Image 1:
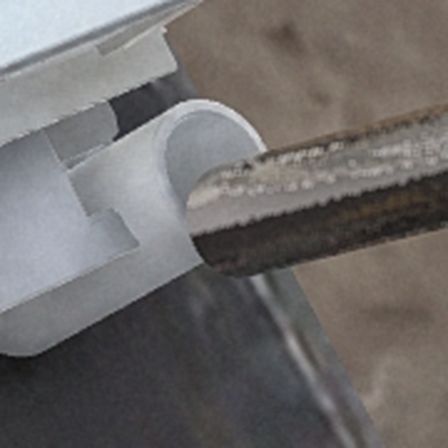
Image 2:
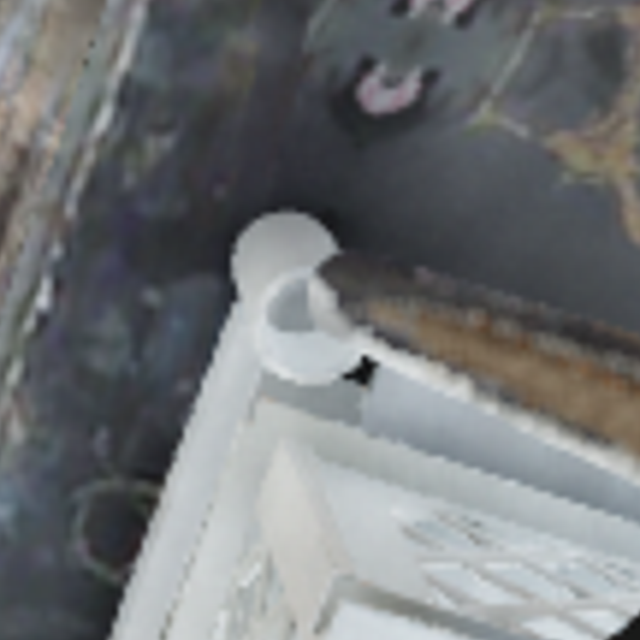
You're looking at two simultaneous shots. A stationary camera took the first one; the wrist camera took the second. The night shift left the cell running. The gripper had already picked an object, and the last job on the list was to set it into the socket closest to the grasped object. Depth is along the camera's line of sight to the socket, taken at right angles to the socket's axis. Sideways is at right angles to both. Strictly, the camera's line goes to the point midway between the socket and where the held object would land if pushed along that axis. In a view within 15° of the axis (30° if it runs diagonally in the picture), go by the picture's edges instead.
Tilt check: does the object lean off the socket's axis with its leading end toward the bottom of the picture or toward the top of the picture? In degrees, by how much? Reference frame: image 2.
Down, 5°

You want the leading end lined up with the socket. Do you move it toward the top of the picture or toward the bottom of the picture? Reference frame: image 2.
Down

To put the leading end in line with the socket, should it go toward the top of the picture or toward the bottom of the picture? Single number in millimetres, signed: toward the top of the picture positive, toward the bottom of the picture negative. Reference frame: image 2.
-5.5
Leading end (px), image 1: [235, 220]
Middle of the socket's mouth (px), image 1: [216, 168]
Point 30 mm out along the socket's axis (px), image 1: [346, 93]
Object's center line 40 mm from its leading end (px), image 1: [404, 175]
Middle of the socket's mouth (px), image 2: [312, 325]
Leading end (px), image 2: [353, 295]
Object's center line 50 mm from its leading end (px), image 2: [456, 336]
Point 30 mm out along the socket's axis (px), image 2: [331, 370]
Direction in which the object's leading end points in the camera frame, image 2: [-0.44, -0.01, 0.90]
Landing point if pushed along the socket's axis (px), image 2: [350, 291]
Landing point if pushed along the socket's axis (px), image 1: [221, 228]

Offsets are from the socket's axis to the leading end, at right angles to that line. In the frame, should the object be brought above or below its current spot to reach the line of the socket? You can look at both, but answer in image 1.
Above
